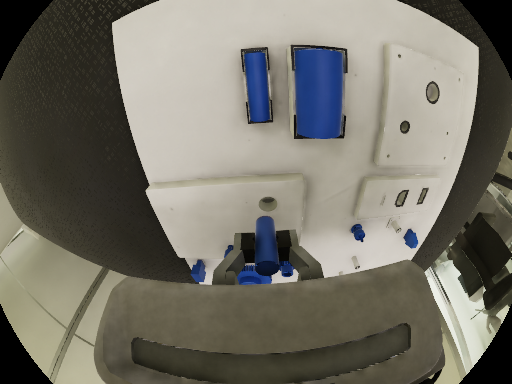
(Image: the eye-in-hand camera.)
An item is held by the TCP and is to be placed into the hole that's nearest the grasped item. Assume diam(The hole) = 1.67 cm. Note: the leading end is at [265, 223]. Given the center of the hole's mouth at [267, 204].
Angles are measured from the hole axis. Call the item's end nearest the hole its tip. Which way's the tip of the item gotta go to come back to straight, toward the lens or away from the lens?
Toward
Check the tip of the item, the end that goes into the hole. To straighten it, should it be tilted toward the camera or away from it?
Toward the camera
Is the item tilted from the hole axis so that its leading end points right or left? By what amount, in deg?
1.2 degrees left
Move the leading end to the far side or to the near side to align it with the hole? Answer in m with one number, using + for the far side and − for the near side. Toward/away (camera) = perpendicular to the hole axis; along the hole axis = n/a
-0.0045
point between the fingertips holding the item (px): [265, 235]
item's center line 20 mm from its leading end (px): [265, 239]
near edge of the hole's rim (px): [267, 196]
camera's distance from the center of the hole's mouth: 17.3 cm
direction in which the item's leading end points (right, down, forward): [0.01, -0.47, 0.88]
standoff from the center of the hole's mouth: 0.0193 m
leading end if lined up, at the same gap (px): [268, 219]
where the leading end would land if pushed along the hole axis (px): [264, 208]
